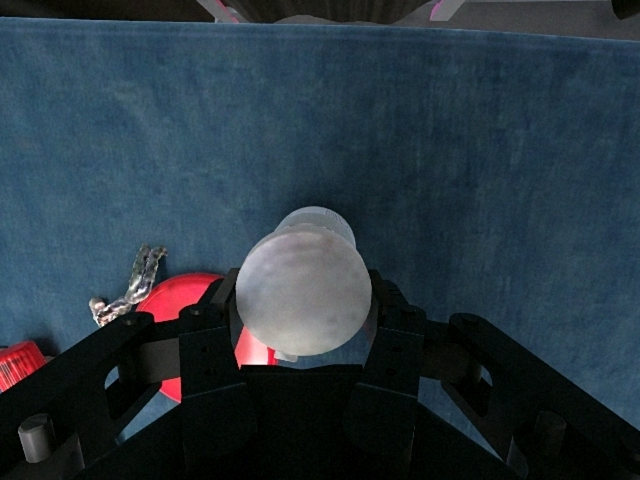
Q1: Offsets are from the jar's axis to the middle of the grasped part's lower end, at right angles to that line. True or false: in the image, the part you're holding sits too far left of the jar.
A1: False

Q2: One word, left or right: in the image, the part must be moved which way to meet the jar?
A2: left

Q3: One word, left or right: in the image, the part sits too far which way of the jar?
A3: right

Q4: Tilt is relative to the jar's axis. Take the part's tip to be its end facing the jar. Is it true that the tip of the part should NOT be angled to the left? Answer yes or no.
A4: yes

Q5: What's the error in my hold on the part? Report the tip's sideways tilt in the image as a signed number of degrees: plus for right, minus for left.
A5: -6°

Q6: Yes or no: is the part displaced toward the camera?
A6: Yes

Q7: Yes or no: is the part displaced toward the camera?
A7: Yes

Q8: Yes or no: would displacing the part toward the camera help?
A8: No
